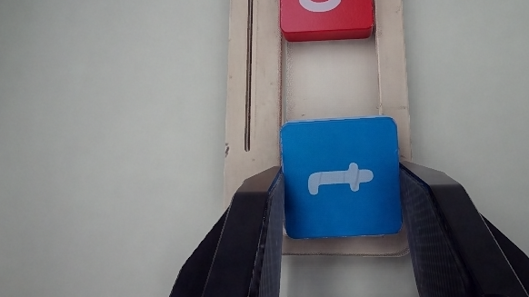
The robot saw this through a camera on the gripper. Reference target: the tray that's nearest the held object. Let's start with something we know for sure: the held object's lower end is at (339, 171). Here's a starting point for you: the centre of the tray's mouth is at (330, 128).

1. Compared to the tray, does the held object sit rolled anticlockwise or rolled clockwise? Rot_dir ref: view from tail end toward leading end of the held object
anticlockwise
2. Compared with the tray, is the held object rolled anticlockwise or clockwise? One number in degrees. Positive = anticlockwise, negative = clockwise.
2
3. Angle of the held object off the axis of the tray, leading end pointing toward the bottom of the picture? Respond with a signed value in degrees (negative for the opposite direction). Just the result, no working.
-12
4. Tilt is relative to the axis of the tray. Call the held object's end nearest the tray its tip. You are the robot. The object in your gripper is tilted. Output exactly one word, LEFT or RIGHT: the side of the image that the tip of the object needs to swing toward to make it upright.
RIGHT
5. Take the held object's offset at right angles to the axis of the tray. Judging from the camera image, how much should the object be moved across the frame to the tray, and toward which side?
3.1 mm toward the left
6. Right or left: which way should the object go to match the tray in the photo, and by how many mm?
Left, 3.1 mm
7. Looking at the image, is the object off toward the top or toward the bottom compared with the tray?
It's off toward the bottom of the image.
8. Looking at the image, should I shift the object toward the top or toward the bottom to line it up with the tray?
Shift it toward the top of the image.
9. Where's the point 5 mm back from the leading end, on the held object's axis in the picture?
(340, 175)
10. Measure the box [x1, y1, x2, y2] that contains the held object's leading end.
[282, 114, 396, 227]
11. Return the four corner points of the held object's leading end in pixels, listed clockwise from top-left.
(282, 120), (390, 114), (396, 222), (289, 227)
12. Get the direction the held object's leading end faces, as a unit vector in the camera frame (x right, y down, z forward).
[0.03, -0.02, 1.00]
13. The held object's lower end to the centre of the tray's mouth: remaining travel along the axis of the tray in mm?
Unclear from nearly end-on: probably 5 to 18 mm. A side view would settle it.
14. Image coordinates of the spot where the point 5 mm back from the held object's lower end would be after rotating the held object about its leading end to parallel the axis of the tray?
(339, 171)
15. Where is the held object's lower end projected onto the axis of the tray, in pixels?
(328, 123)
